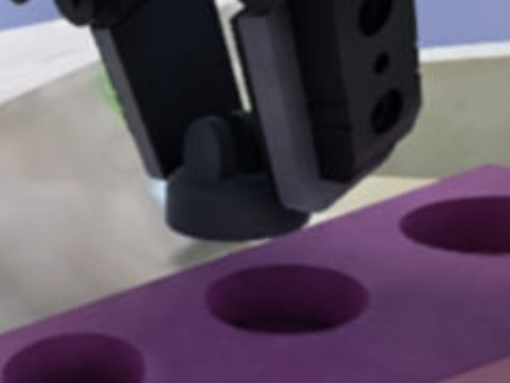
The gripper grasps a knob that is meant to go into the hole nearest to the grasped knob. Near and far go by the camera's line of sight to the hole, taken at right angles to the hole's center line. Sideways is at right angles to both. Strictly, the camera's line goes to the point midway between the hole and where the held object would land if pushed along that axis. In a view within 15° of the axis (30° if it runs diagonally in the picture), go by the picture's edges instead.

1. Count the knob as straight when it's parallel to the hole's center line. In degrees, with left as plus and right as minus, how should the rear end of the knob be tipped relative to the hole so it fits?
+4°

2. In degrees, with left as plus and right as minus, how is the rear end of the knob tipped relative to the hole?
-4°

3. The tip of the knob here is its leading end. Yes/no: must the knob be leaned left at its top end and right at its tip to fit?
yes

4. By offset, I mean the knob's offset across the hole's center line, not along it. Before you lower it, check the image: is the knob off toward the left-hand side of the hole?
Yes

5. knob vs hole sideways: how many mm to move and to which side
8 mm, right

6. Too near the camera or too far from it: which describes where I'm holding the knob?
Too far from it.

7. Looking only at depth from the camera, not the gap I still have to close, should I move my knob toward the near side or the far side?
Toward the near side.

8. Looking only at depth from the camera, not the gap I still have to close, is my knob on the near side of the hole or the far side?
It's on the far side.

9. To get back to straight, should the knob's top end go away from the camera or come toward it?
Toward
